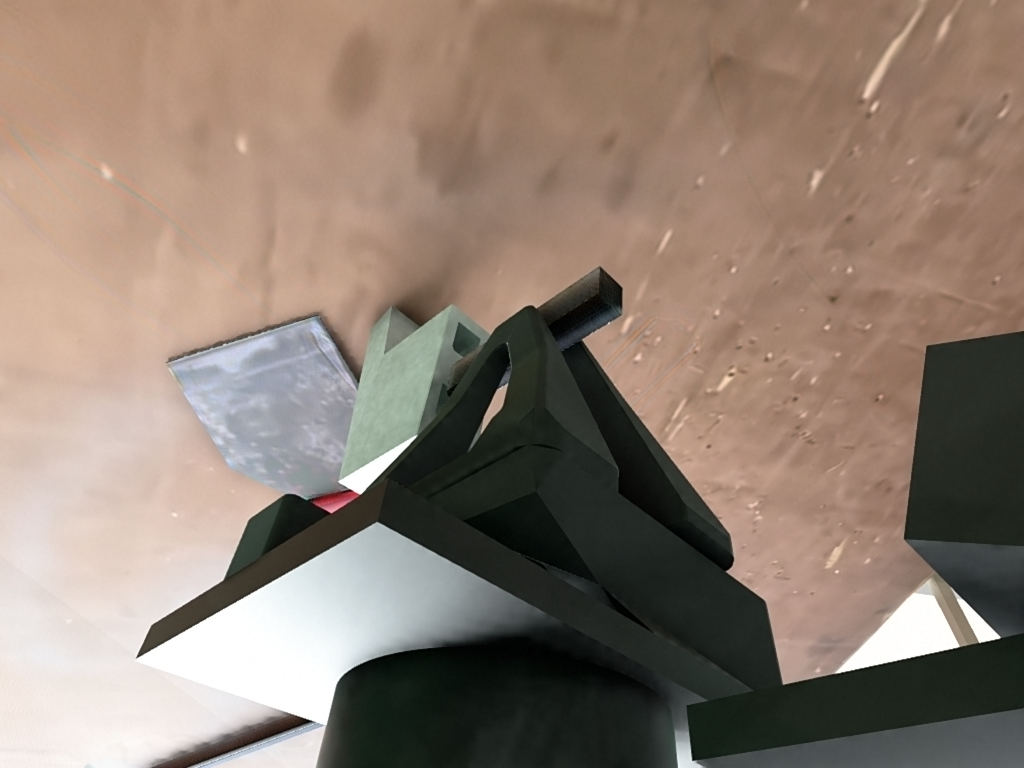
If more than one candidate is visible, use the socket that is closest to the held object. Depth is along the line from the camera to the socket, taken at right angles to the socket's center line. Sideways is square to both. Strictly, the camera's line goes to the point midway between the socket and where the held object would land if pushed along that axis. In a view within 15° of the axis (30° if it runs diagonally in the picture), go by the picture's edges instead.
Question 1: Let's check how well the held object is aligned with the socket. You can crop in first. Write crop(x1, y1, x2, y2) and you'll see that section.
crop(380, 320, 500, 440)
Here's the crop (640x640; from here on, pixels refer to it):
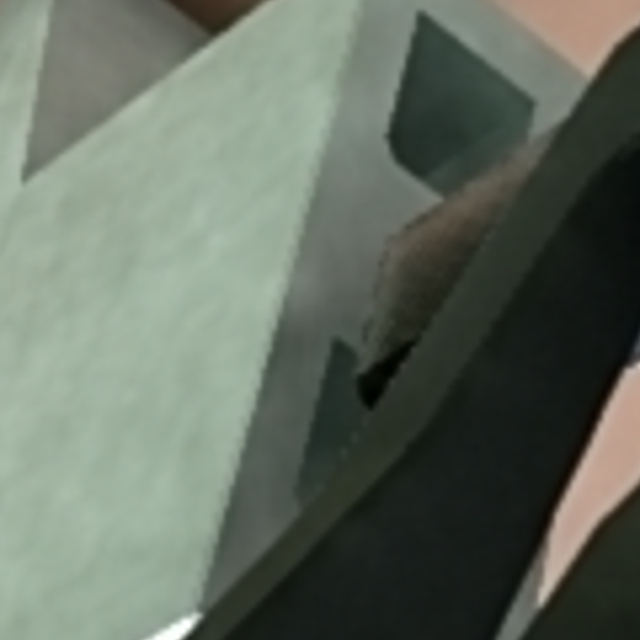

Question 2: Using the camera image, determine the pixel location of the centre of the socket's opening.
(380, 467)

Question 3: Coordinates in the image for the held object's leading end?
(429, 357)

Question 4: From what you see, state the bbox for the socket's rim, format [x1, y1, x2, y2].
[289, 335, 464, 603]

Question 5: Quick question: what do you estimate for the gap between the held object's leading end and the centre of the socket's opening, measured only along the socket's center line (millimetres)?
4.0

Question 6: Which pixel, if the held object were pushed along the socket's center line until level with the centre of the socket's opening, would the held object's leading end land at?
(383, 386)

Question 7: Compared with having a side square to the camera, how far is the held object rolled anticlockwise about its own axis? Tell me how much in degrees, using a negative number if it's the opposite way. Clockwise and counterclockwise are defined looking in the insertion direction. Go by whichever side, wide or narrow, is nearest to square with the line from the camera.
33.5

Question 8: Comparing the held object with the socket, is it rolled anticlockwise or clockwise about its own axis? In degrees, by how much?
1.1° anticlockwise

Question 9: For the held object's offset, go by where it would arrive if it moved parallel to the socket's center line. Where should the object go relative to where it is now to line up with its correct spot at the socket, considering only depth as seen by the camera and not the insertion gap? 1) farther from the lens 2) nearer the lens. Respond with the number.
2

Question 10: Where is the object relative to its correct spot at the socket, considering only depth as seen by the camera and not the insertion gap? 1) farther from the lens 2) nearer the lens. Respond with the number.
1
